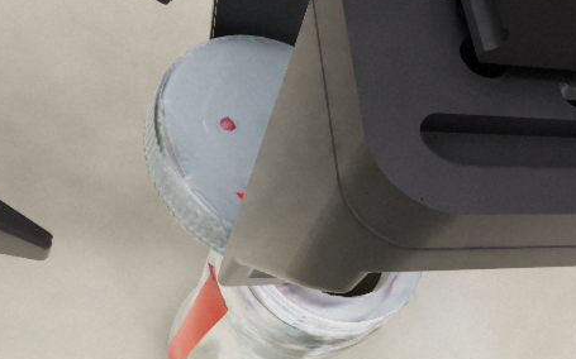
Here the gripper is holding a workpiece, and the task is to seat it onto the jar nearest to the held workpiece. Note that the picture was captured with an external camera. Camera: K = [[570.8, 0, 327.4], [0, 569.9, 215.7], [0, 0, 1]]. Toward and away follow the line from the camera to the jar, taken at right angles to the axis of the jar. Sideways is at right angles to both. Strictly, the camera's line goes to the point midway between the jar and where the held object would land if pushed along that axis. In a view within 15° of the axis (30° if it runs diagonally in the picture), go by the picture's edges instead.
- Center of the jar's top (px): (340, 229)
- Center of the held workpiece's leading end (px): (264, 159)
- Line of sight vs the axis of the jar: 33°
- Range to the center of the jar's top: 13.1 cm
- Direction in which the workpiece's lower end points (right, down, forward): [-0.47, 0.41, 0.78]
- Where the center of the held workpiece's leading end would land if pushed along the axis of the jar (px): (258, 170)

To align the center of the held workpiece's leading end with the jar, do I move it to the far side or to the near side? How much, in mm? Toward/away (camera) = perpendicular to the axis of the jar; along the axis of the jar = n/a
0.1 mm to the near side

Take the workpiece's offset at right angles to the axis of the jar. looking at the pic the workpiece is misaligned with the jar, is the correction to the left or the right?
to the right

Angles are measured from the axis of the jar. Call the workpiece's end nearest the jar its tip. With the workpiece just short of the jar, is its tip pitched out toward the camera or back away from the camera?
Out toward the camera

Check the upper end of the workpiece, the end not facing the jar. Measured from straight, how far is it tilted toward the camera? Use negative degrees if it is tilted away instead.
-5°

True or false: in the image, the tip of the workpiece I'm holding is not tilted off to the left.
False

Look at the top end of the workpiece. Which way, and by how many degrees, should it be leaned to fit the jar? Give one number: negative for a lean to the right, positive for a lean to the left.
+6°
